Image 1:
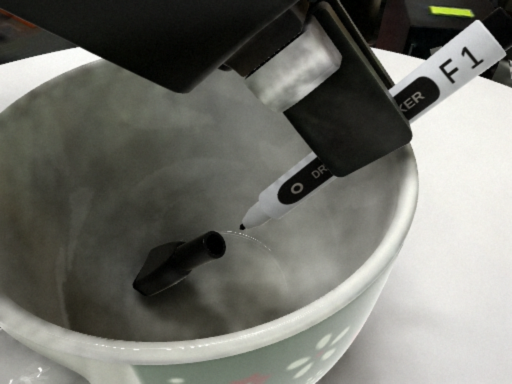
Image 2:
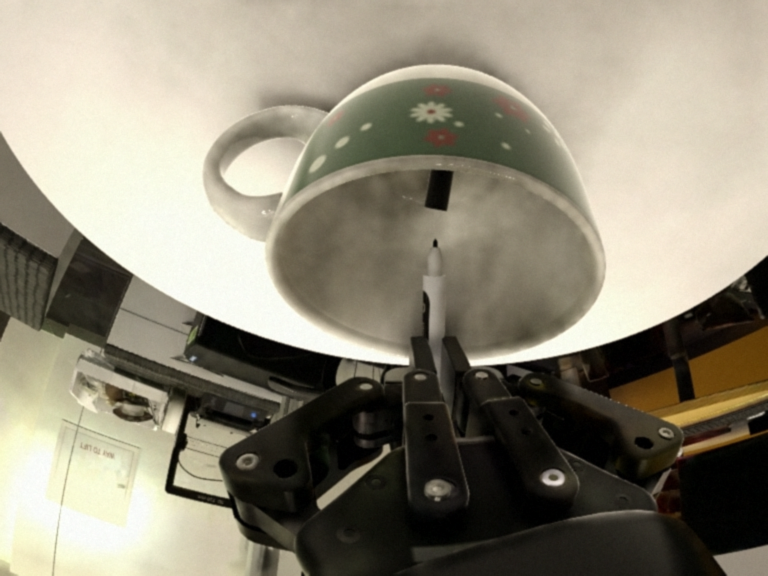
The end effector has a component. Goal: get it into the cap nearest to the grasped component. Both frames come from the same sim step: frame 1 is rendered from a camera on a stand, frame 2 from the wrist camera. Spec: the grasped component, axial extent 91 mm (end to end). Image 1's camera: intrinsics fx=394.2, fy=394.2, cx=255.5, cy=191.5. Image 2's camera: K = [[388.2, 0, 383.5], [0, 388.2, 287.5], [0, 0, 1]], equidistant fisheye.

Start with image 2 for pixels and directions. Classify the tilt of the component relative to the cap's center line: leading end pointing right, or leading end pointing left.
Left
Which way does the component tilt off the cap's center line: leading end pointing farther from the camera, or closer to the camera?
Farther
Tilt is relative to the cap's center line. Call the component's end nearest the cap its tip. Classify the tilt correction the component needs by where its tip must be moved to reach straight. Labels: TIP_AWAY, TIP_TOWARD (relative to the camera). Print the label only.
TIP_TOWARD
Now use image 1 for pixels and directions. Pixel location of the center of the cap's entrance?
(215, 244)
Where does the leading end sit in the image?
(239, 229)
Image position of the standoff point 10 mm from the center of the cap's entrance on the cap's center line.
(233, 236)
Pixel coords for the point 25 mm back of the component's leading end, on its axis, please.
(290, 190)
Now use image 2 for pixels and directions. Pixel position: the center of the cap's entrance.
(435, 209)
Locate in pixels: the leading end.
(435, 238)
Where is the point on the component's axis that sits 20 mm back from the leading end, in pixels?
(434, 284)
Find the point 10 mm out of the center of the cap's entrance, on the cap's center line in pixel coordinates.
(431, 232)
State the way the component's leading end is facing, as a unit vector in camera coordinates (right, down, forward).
[0.01, -0.99, -0.12]
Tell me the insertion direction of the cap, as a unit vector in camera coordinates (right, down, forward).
[0.17, -0.96, -0.21]
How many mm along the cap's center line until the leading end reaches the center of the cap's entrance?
12.1 mm
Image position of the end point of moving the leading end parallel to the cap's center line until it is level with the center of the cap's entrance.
(440, 210)
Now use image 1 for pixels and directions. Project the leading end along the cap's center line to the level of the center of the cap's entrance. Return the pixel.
(217, 239)
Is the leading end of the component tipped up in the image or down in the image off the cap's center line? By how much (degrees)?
10 deg down
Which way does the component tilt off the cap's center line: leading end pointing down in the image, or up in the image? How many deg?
10 deg down
